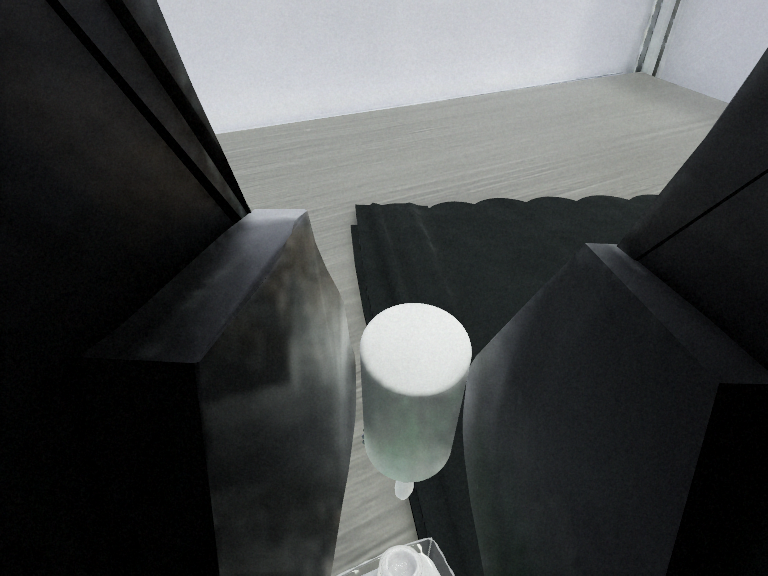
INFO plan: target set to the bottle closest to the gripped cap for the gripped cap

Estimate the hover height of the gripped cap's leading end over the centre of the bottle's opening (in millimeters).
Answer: 32 mm

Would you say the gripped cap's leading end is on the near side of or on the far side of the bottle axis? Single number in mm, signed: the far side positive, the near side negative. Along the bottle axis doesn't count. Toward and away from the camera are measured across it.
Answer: -2

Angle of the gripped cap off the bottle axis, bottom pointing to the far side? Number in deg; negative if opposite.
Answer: 13.6

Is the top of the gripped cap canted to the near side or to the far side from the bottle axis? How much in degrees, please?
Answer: Near side, 13.6 degrees

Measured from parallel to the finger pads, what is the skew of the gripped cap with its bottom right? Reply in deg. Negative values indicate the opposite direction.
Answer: -0.8

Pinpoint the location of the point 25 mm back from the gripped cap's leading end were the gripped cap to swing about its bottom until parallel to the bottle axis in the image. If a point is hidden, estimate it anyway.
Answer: x=413, y=418

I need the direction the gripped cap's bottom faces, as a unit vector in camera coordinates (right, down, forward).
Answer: [0.00, 0.64, 0.77]

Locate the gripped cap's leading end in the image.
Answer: x=403, y=494

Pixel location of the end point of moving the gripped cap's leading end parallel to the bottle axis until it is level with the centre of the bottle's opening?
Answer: x=394, y=569

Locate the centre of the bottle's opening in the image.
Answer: x=402, y=563

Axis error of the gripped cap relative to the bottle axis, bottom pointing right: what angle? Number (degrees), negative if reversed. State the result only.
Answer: 0.7
